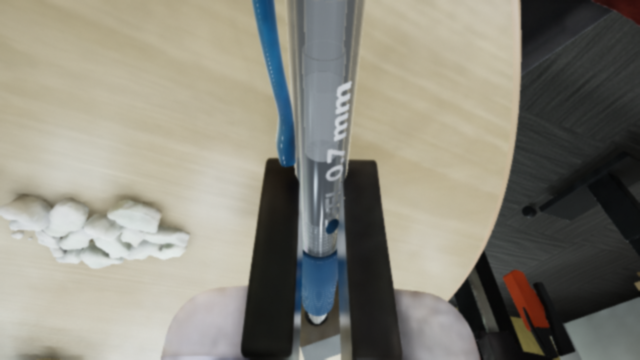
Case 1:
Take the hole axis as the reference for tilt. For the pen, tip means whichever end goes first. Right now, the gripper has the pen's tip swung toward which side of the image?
Left
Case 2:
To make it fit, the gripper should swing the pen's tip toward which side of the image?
Right
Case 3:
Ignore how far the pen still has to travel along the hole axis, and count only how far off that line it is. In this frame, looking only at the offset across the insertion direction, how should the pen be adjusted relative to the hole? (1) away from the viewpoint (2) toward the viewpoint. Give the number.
1
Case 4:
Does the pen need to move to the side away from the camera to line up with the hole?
Yes
